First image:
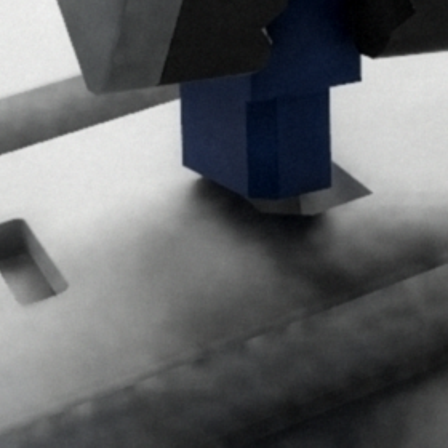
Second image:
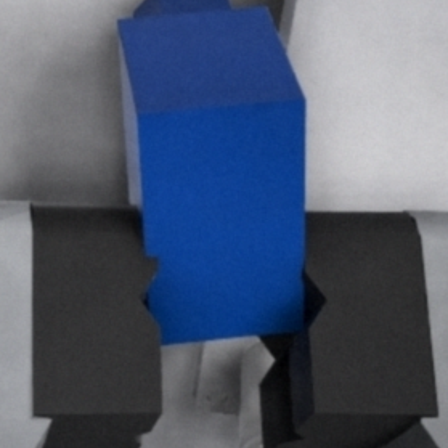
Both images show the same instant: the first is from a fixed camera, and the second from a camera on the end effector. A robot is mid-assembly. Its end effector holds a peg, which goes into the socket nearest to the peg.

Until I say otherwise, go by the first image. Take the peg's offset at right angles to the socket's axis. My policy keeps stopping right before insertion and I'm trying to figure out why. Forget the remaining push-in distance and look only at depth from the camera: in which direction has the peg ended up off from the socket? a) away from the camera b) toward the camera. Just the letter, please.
b

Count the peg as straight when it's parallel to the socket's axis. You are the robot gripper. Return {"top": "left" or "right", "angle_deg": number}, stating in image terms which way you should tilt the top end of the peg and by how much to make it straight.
{"top": "left", "angle_deg": 7}

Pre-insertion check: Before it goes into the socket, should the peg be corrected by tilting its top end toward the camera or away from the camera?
Its top end should be tilted 9° toward the camera.

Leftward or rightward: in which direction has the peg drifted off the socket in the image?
Leftward
